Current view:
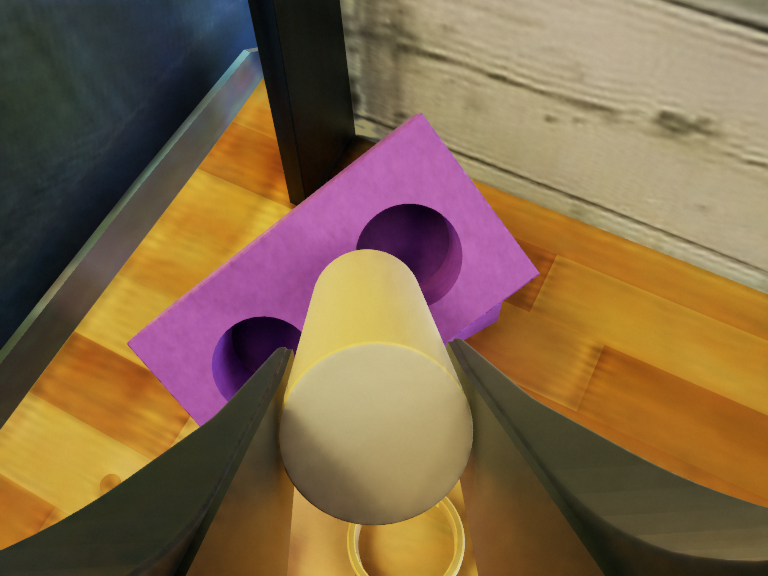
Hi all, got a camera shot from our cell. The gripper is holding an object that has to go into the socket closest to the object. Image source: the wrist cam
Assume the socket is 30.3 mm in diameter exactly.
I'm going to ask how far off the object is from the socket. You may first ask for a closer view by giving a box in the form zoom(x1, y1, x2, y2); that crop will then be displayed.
zoom(180, 80, 600, 500)
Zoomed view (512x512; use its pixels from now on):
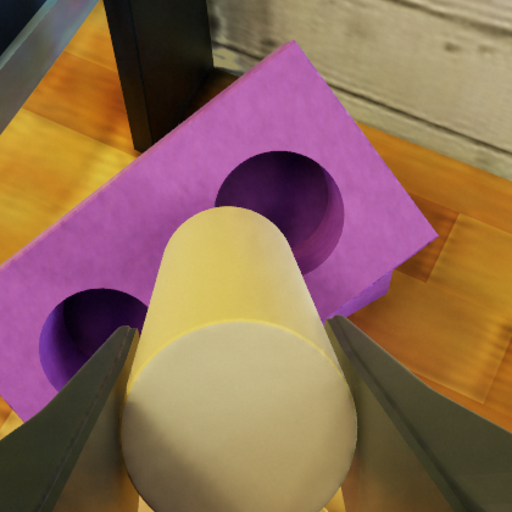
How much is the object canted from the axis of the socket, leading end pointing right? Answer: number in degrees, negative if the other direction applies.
-1
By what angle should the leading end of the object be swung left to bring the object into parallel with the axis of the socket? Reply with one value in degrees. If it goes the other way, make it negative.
-1
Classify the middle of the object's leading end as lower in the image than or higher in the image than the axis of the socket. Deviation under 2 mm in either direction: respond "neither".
lower
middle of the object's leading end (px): [228, 271]
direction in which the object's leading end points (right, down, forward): [-0.04, -0.20, 0.98]
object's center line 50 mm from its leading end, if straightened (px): [228, 339]
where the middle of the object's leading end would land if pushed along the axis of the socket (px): [227, 259]
